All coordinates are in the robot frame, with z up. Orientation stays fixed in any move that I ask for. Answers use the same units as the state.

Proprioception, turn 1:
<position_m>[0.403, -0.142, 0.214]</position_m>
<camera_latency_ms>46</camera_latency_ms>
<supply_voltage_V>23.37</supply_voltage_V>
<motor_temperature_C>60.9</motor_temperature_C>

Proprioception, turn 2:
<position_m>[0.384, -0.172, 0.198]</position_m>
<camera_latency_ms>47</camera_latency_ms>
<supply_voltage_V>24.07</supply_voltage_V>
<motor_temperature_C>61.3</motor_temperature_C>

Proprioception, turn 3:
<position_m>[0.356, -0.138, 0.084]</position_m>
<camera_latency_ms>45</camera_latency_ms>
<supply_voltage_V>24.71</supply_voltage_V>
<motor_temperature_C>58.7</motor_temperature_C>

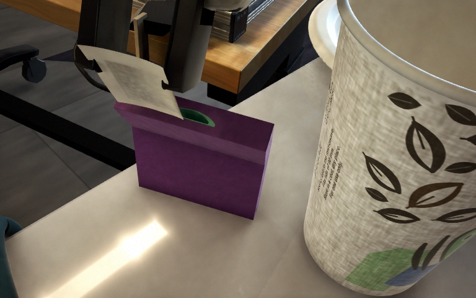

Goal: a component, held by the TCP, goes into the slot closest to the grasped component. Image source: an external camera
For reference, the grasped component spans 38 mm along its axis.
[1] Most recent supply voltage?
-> 24.71 V
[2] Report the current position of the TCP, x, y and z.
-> [0.356, -0.138, 0.084]
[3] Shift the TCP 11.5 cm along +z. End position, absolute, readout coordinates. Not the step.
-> [0.356, -0.138, 0.199]
